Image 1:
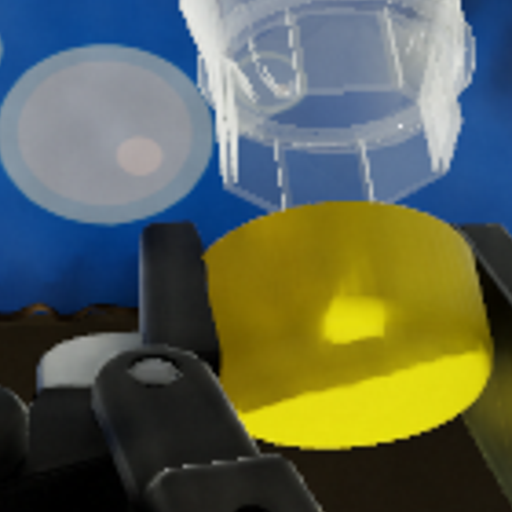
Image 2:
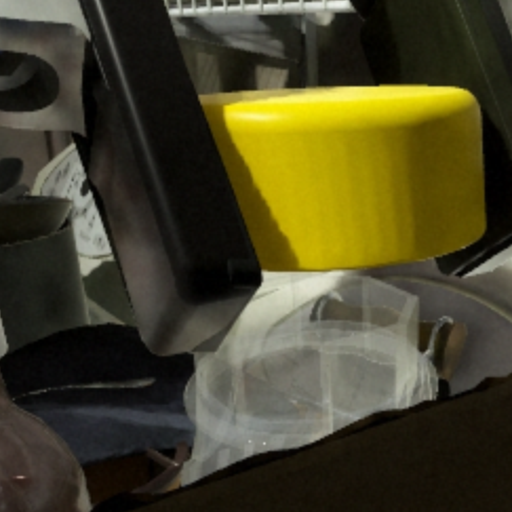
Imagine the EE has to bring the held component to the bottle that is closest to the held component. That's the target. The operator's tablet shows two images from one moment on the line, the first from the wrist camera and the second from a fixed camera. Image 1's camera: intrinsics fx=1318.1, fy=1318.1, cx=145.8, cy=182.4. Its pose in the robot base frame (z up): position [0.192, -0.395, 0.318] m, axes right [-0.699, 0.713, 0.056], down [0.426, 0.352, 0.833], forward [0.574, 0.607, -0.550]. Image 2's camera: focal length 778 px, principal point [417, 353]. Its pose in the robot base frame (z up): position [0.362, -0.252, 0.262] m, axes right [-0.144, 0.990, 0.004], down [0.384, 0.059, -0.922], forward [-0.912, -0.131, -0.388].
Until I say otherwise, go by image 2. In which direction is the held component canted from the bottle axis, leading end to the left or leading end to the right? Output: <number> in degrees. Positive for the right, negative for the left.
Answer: 2
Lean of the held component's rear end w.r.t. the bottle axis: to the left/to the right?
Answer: Left
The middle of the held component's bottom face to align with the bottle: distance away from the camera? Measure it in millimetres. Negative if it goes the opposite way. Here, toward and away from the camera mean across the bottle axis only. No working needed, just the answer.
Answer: 9
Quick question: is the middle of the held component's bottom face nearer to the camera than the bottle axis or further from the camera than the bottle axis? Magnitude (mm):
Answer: 9 mm nearer
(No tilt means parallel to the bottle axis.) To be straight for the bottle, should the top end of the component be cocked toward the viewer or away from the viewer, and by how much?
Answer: Toward the viewer, 2°
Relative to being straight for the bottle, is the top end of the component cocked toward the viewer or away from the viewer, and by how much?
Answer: Away from the viewer, 2°
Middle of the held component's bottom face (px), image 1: [330, 279]
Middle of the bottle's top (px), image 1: [340, 156]
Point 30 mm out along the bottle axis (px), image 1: [377, 378]
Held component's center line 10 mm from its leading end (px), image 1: [341, 349]
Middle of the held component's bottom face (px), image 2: [331, 235]
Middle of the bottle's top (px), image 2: [308, 304]
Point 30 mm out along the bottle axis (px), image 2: [295, 66]
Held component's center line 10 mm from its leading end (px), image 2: [324, 147]
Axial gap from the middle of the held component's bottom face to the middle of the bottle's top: 12 mm
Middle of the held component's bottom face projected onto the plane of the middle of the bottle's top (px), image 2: [335, 328]
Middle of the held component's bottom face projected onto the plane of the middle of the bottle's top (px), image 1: [318, 199]
